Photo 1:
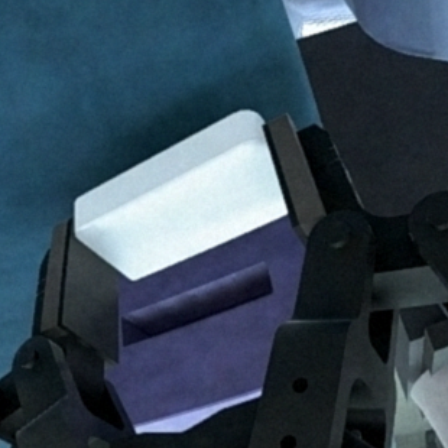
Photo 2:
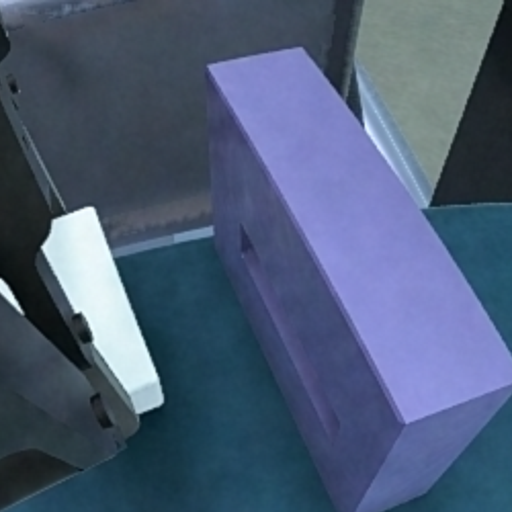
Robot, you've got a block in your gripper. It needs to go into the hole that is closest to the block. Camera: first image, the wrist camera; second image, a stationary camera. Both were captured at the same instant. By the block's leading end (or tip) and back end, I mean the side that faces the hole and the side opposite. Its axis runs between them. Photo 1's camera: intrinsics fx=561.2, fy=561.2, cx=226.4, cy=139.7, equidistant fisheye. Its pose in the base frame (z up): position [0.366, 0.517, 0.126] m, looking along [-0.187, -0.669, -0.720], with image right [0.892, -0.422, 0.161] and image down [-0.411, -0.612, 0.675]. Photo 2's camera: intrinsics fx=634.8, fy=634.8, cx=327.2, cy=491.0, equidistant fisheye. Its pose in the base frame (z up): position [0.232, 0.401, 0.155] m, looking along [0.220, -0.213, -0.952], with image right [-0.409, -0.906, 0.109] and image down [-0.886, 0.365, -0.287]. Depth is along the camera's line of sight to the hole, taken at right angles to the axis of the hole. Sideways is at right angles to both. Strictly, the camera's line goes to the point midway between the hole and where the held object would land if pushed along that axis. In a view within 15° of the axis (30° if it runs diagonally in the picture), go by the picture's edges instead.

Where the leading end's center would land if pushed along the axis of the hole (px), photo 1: (255, 277)
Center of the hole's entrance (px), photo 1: (192, 306)
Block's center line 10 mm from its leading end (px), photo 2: (86, 311)

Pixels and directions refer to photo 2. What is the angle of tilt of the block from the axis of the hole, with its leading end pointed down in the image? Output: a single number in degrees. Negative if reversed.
0
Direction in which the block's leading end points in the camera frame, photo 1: [0.43, 0.59, 0.68]
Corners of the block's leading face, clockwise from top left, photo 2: (92, 203), (159, 380), (165, 404), (100, 233)

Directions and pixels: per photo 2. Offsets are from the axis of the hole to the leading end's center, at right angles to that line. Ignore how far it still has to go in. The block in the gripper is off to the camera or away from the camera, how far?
Away from the camera, 14 mm.

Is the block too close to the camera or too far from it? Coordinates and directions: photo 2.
Too far
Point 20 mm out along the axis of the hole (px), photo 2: (201, 356)

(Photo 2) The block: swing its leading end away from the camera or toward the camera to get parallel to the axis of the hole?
Toward

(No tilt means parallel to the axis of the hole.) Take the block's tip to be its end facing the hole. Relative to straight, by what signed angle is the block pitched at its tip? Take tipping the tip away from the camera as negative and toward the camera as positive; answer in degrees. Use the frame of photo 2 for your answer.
-2°

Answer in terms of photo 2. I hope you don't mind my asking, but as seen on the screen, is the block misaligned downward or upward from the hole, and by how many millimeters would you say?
Upward, 19 mm
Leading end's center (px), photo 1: (213, 229)

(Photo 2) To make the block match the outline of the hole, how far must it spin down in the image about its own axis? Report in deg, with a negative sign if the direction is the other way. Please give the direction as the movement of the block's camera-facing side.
1
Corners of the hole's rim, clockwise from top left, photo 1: (120, 315), (265, 260), (274, 293), (122, 347)
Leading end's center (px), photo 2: (125, 297)
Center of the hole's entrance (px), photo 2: (284, 328)
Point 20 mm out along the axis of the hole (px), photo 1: (162, 280)
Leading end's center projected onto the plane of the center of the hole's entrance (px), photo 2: (247, 256)
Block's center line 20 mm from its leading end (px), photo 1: (178, 192)
